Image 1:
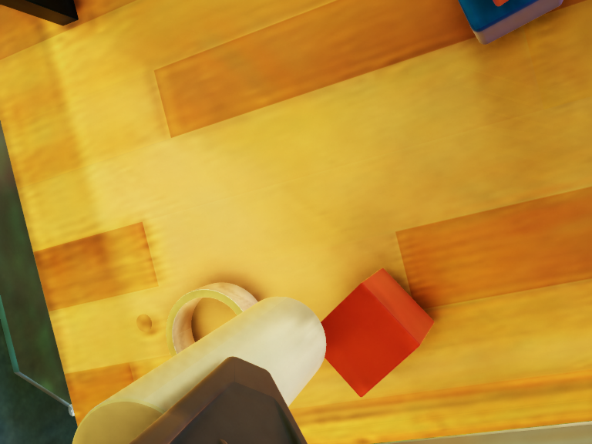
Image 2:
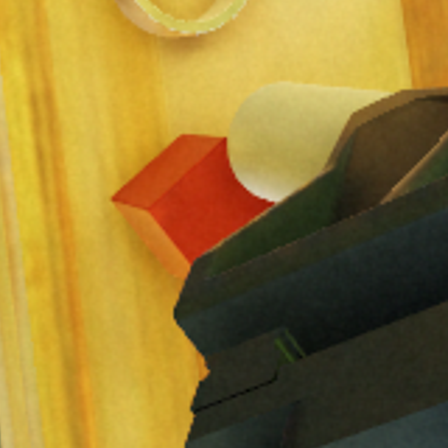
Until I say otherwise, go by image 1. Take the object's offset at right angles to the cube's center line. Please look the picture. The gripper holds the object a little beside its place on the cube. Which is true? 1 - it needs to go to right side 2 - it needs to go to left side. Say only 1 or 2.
1
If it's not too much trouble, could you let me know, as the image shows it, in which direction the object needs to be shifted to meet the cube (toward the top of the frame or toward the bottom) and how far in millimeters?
Toward the bottom of the frame, 4 mm
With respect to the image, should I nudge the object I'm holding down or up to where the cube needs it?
down
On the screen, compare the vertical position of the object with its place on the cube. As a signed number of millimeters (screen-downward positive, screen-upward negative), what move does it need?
+4 mm
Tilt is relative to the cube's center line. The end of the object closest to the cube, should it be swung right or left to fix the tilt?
It should be swung right.
